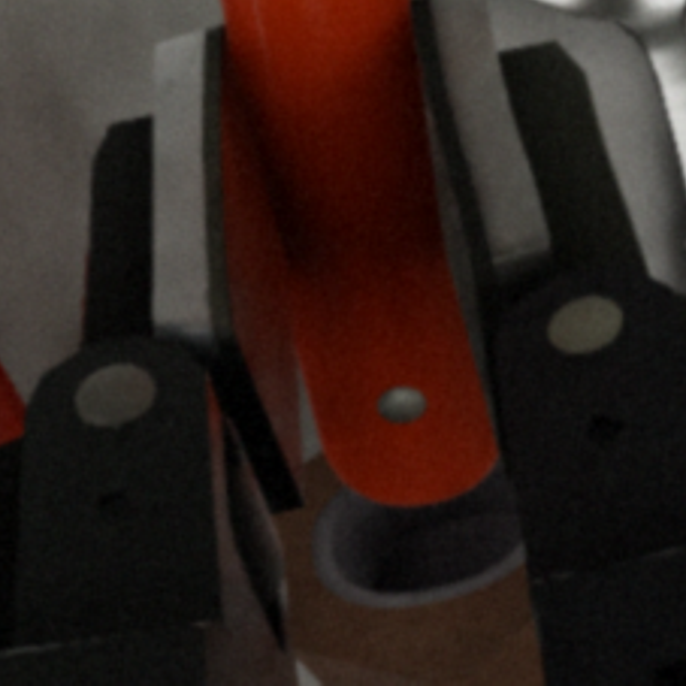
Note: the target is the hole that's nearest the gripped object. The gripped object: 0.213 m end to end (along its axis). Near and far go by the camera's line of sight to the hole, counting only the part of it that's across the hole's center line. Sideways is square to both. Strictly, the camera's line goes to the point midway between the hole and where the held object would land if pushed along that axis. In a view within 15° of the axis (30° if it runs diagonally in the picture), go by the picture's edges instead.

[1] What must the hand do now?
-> Swing the gripped object's rear end 14.5° left and 11.8° closer to the camera, pivoting on its leading end. Shift the gripped object 2.2 mm left and 6.6 mm farther from the camera. Then slide it straight in.

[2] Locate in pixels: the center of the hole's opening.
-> (428, 525)

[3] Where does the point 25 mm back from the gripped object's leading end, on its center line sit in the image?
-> (382, 300)

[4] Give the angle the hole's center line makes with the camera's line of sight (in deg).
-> 32.9

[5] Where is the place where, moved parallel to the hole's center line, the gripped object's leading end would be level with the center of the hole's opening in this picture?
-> (473, 555)

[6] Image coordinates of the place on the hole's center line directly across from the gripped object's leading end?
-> (380, 457)
